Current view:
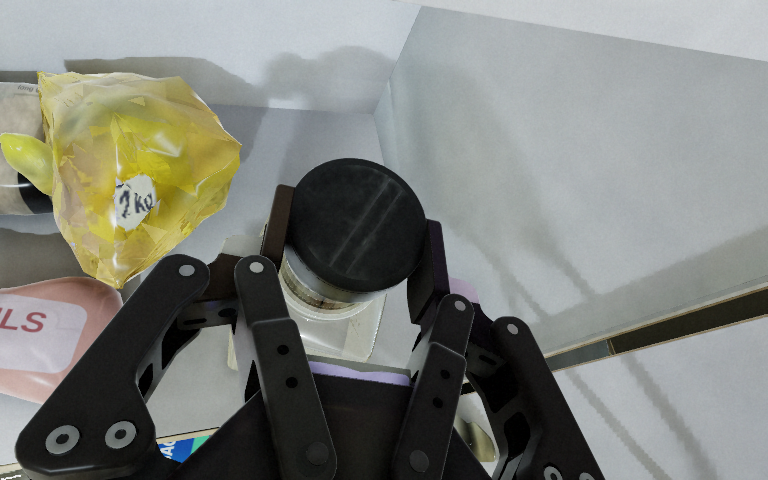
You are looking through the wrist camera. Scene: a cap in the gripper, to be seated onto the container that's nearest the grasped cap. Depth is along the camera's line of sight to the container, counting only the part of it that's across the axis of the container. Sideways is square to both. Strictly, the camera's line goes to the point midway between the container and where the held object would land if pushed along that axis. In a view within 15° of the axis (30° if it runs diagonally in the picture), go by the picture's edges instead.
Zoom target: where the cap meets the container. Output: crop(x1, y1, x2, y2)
crop(220, 120, 460, 360)
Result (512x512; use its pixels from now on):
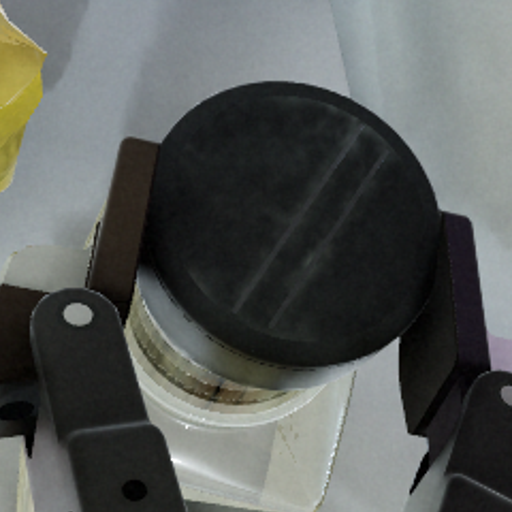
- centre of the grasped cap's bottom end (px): x=275, y=252

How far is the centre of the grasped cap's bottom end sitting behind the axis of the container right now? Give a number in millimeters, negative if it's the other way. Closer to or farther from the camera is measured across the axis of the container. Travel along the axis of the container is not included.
-3

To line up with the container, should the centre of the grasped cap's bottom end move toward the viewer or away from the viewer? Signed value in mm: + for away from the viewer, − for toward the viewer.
+3
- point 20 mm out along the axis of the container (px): x=270, y=237

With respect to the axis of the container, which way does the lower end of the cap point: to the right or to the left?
left
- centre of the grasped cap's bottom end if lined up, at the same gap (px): x=271, y=234
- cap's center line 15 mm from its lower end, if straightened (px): x=295, y=218
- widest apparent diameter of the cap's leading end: 283 px
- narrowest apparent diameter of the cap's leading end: 255 px
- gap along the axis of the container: 21 mm
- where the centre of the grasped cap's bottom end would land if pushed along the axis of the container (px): x=250, y=294
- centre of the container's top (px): x=247, y=277
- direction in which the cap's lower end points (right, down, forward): [-0.31, 0.35, 0.88]
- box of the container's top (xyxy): [130, 177, 355, 388]

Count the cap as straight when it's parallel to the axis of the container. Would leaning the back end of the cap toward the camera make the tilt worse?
Yes

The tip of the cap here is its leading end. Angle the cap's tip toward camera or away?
toward
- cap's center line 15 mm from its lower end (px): x=295, y=223
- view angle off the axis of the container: 27°
